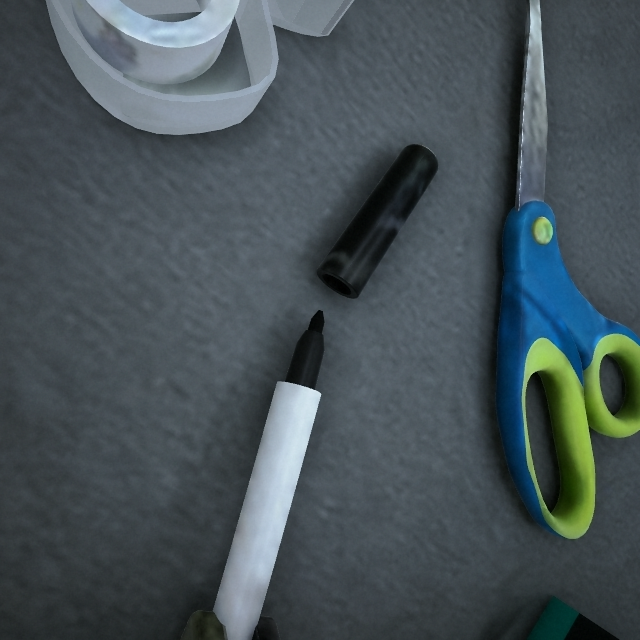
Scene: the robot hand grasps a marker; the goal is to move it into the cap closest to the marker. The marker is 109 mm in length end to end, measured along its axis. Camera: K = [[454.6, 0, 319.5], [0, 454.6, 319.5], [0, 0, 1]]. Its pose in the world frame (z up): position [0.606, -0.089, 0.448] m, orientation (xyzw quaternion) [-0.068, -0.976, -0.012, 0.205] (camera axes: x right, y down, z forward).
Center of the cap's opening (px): (336, 284)
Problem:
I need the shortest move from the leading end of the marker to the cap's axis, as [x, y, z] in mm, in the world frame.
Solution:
[-0.2, 0.2, -1.9]
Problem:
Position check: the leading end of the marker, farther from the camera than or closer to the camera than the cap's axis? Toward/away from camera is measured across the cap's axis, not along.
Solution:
Closer
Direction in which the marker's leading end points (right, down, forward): [0.25, -0.92, 0.28]
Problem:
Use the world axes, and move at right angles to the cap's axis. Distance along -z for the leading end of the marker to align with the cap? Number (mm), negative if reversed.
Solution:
1.9
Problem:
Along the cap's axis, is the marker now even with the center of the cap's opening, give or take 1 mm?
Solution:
No
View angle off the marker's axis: 72 deg
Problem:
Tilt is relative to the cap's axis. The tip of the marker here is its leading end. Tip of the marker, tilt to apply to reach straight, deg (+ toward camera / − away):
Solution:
5°
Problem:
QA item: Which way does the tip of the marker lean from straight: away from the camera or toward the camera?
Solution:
The tip leans 5° away from the camera.
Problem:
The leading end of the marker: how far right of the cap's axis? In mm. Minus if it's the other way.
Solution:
0.3
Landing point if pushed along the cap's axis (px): (338, 283)
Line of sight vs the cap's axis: 73 deg
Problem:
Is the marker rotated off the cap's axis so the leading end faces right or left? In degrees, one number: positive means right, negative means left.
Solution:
-17
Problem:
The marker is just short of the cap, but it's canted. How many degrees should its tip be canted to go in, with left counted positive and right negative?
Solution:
-17°
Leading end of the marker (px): (320, 310)
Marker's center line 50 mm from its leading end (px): (270, 490)
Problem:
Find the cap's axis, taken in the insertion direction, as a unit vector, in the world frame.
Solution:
[-0.68, -0.73, 0.03]
